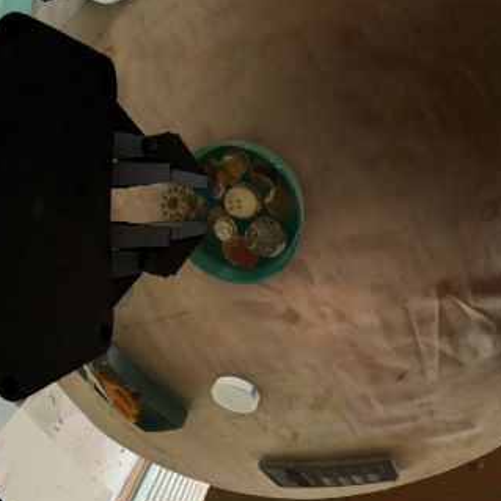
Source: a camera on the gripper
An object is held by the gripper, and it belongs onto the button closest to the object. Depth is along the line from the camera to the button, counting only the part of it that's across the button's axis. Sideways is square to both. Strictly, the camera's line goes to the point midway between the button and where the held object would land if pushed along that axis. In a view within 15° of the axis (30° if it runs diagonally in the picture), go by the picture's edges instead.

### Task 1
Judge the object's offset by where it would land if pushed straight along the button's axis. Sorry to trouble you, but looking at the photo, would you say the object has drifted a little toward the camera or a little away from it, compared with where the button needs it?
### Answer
toward
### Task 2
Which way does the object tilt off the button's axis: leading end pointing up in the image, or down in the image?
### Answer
down
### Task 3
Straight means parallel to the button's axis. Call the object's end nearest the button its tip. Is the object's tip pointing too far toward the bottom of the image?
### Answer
Yes
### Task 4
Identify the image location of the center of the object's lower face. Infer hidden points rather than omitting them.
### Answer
(183, 204)
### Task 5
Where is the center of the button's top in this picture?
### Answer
(195, 206)
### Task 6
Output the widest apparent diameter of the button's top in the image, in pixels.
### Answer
28 px
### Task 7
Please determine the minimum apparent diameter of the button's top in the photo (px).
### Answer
23 px
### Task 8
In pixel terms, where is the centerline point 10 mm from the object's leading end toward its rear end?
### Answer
(174, 204)
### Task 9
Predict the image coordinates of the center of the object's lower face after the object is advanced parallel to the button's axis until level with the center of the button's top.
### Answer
(194, 198)
